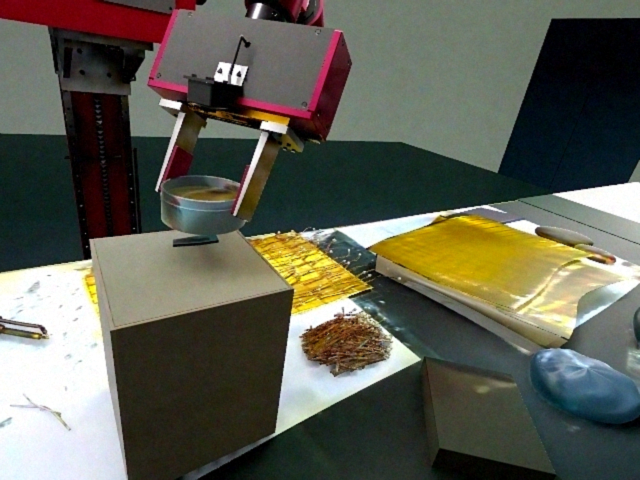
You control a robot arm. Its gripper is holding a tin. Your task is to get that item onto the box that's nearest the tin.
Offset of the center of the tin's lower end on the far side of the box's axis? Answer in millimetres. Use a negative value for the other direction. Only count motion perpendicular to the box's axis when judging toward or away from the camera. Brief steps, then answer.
Leading end at (204, 219), box at (187, 262)
Gap along the axis ≈ 32.8 mm
Pushed straight on, it lands at (204, 252)
Its miss has a component of 10.2 px away from the camera
Scale that way ≈ 0.55 px/mm
Offset = 10.2 / 0.55 = 18.5 mm
Answer: 18.5

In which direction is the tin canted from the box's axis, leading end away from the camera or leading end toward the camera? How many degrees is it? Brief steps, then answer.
If it were straight, the tin would be seen about 67° from end-on
It's seen about 68° from end-on
Its top leans 68 - 67 = 1° away from the camera, so its leading end points toward the camera
Answer: Toward, 1°
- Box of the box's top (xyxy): [88, 223, 295, 331]
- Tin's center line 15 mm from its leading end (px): (205, 203)
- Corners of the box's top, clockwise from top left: (88, 238), (232, 223), (295, 288), (109, 331)
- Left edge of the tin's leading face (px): (161, 217)
